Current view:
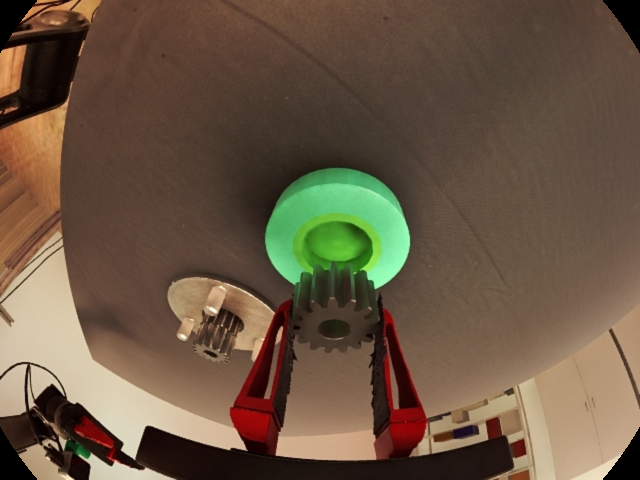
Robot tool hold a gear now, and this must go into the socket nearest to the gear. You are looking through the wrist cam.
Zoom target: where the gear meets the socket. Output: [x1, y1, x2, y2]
[260, 200, 430, 370]
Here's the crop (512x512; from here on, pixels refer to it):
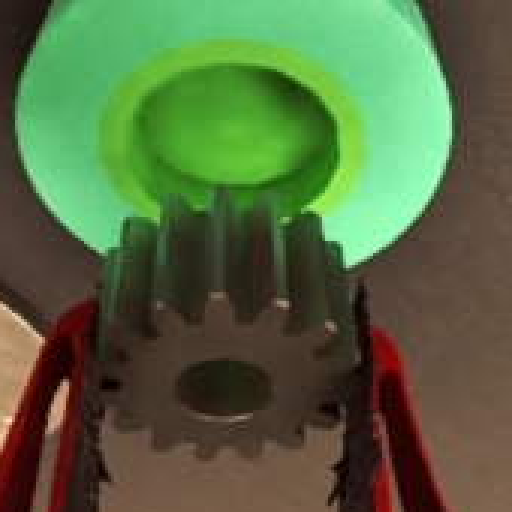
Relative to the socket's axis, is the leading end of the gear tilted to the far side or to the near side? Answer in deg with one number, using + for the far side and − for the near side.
5.5
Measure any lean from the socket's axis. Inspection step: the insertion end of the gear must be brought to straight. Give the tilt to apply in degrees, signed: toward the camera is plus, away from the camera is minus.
5.5°
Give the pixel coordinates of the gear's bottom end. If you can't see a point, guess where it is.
x=225, y=276
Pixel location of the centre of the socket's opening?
x=231, y=153
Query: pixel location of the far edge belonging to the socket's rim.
x=228, y=228
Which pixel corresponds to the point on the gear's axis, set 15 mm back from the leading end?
x=224, y=341
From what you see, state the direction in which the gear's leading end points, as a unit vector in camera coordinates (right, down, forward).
[0.05, -0.54, 0.84]
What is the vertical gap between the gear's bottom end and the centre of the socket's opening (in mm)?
36
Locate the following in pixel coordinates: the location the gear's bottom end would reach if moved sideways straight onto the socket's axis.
x=225, y=284
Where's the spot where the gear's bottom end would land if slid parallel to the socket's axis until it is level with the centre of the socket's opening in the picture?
x=232, y=146
